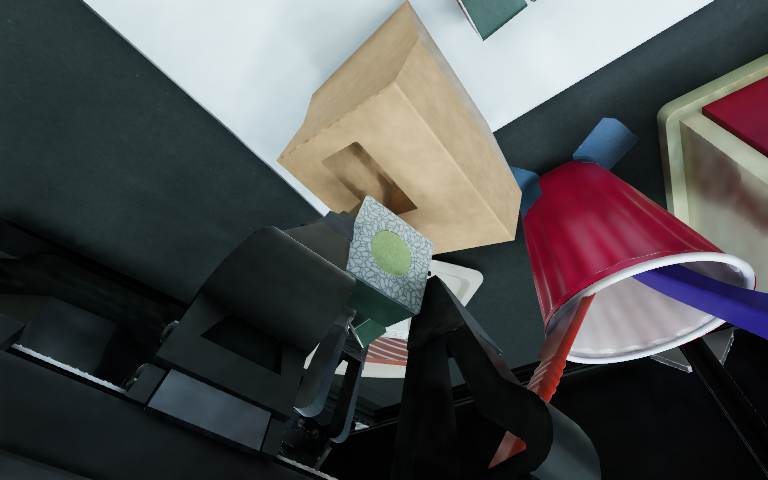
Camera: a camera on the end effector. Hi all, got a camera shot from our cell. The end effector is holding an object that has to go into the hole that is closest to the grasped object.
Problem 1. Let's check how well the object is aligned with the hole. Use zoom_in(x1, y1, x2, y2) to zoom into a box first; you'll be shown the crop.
zoom_in(220, 80, 520, 380)
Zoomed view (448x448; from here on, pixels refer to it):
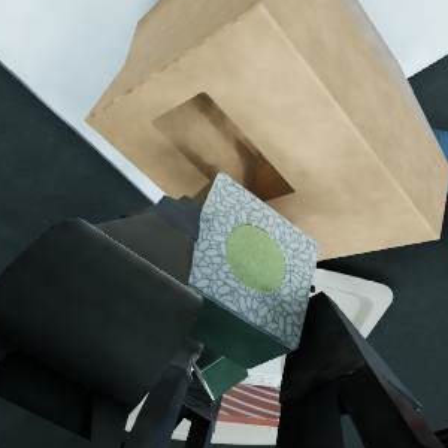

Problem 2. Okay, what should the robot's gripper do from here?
Swing the object's tail end 8° away from the viewer, pivoting on its leading end. Turn it 14° clockwise, as seen from its tail end. Move the object 15 mm to the left and 6 mm toward the viewer. Then slide it straight in.

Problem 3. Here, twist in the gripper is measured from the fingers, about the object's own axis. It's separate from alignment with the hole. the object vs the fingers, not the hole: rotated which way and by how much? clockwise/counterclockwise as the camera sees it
counterclockwise, 2°

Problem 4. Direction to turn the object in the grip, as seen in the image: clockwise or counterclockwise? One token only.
clockwise

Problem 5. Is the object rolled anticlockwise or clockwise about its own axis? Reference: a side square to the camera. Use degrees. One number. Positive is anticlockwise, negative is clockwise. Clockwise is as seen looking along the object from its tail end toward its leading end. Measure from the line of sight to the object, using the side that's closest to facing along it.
-23
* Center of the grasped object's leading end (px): (251, 223)
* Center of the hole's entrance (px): (223, 157)
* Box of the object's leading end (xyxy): [183, 168, 321, 270]
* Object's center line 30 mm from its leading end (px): (221, 307)
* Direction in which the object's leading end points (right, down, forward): [0.27, -0.72, 0.64]
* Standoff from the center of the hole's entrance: 13 mm
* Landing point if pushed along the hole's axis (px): (265, 189)
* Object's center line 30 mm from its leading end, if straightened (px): (215, 312)
